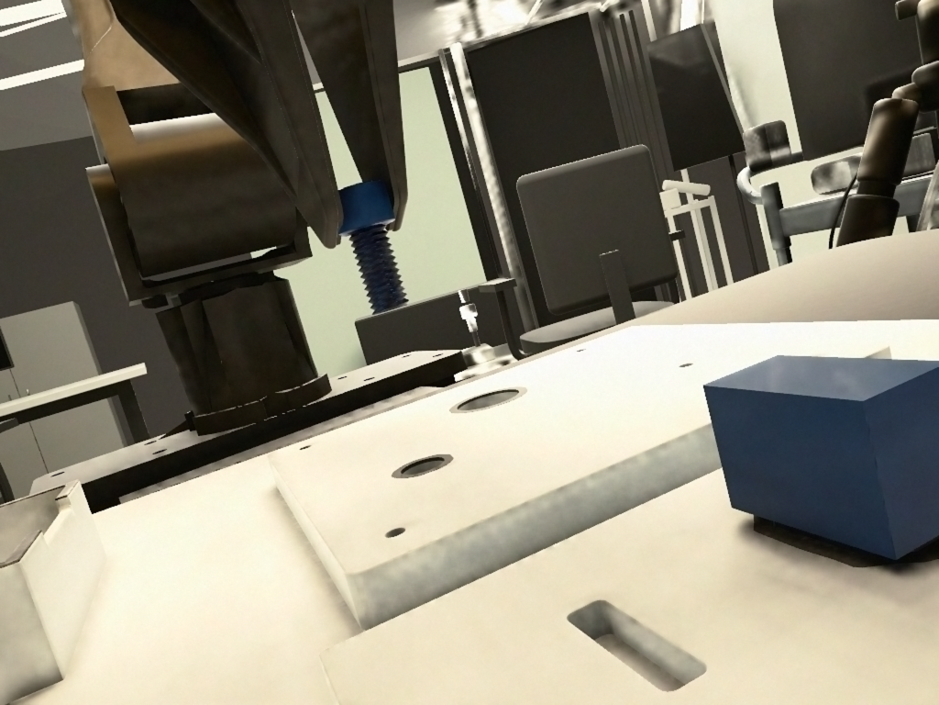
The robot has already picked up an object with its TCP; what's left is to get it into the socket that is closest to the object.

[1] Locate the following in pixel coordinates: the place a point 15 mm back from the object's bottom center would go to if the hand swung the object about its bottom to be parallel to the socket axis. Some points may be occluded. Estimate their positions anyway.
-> (370, 238)
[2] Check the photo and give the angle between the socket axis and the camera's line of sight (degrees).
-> 75 deg
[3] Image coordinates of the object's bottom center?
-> (391, 309)
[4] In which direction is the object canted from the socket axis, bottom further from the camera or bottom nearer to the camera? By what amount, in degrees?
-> Nearer, 1 deg
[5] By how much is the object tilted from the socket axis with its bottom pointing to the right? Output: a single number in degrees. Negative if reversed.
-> +1
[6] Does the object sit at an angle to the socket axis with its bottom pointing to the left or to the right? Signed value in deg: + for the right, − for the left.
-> +1
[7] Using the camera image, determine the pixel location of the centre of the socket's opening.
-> (422, 465)
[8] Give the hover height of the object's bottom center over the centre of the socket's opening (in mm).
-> 32 mm
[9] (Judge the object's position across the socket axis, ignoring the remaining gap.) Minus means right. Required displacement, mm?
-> 3 mm
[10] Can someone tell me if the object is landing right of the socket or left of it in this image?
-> It's landing right of it.
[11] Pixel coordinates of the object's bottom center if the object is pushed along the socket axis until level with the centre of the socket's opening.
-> (433, 453)
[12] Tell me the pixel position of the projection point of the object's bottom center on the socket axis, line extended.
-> (378, 314)
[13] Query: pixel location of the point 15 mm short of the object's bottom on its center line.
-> (369, 238)
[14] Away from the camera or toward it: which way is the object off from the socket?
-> away
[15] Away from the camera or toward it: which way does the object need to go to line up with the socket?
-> toward
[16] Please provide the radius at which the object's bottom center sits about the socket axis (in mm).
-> 7 mm
